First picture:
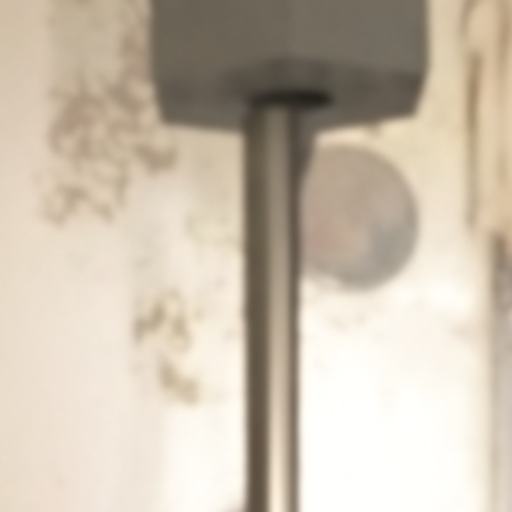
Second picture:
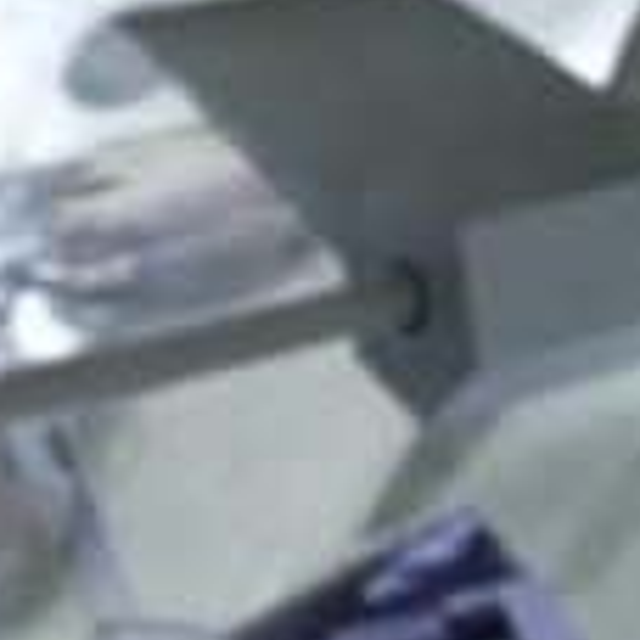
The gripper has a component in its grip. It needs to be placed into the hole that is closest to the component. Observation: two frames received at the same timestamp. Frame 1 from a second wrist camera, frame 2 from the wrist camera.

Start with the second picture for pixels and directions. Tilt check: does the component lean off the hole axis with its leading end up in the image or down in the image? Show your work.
Leading end at (404, 294)
30 mm back along its center line: (115, 373)
If it were straight, that would be at (106, 364)
The difference has a component of 10.7 px down in the image
At about 11.94 px/mm, that's 10.7 / 11.94 = 0.9 mm
Its tail end leans asin(0.9 / 30) = 2° that way, so its leading end points up in the image
Answer: up
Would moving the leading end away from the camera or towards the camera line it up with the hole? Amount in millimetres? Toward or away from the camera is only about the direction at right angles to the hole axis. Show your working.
The second picture: leading end at (404, 294), hole at (404, 295)
The first picture: leading end at (271, 113), hole at (289, 101)
Let g be the gap along the axis, d the offset away from the second picture's camera, and s the offset downward in the second picture
s ≈ -0.1 mm
In the second picture it looks 0.0 mm out along the axis: 0.85 g + 0.53 d = 0.0
In the first picture it looks -1.5 mm across the axis (right is positive): 0.61 d + 0.79 s = -1.5
Solving: g = 1.5 mm, d = -2.3 mm
Answer: away, 2.3 mm
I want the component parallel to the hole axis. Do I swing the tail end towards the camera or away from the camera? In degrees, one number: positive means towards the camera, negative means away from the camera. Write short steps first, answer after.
If it were straight, the component would be seen about 58° from end-on
It's seen about 56° from end-on
Its tail end leans 58 - 56 = 2° towards the camera, so its leading end points away from the camera
Answer: -2
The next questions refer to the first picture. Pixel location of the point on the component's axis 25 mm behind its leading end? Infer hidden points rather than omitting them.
(276, 421)
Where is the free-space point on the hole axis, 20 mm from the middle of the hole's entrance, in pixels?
(294, 346)
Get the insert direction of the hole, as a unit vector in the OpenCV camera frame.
[-0.02, -1.00, 0.05]
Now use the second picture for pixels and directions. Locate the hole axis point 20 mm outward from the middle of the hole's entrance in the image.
(214, 341)
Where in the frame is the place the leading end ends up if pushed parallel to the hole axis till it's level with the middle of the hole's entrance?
(417, 291)
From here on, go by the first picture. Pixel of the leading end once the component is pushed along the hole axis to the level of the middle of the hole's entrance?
(270, 95)
